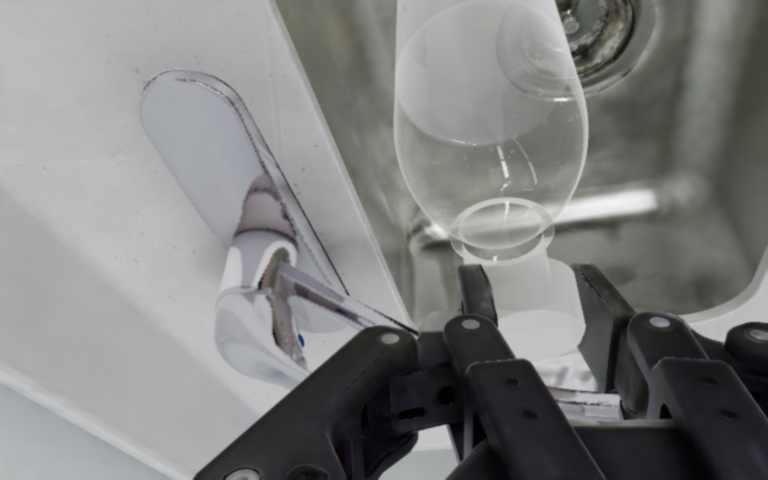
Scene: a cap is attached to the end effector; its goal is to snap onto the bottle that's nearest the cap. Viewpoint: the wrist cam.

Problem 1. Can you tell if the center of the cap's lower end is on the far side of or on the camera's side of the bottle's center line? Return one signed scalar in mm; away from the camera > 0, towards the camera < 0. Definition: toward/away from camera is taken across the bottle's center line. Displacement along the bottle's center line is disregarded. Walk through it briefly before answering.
Leading end at (524, 285), bottle at (501, 237)
Gap along the axis ≈ 19.8 mm
Pushed straight on, it lands at (516, 234)
Its miss has a component of 1.0 px towards the camera
Scale that way ≈ 1.94 px/mm
Offset = 1.0 / 1.94 = 0.5 mm
Final answer: -0.5

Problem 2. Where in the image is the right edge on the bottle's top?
(555, 229)

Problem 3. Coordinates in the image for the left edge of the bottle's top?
(450, 244)

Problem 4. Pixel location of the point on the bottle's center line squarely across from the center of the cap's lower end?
(508, 288)
